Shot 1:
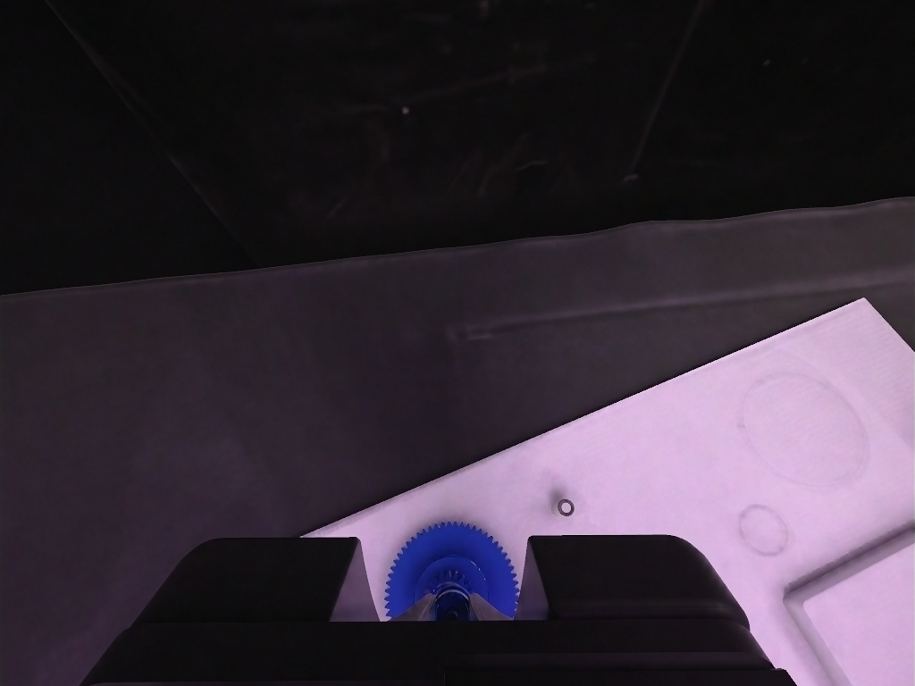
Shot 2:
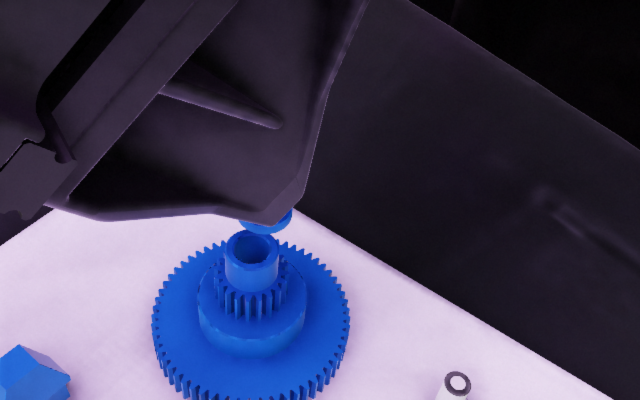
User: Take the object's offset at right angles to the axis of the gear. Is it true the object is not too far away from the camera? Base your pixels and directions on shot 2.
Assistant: Yes
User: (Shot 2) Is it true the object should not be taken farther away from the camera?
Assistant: No
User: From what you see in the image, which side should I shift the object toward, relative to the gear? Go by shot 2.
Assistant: The left
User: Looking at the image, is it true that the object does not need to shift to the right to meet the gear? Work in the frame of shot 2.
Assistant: Yes
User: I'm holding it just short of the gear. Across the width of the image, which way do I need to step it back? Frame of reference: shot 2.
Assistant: To the left.
